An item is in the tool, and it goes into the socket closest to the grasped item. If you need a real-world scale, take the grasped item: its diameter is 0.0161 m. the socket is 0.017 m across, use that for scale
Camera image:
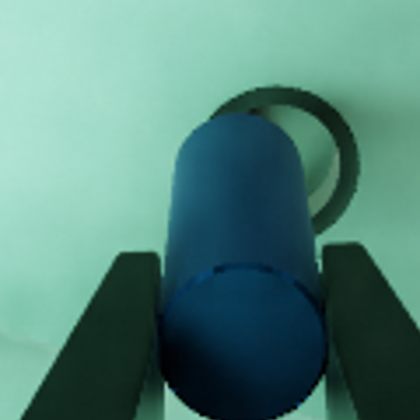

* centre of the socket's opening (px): (275, 167)
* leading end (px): (238, 174)
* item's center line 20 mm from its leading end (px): (240, 232)
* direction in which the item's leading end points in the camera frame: [-0.01, -0.16, 0.99]
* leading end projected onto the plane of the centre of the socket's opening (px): (235, 145)
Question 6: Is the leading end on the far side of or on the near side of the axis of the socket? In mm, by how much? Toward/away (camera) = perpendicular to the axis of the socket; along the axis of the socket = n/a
4 mm to the near side
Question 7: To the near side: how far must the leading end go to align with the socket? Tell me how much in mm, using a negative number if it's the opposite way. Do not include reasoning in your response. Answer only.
-4
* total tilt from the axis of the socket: 1.2 degrees
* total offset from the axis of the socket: 6 mm
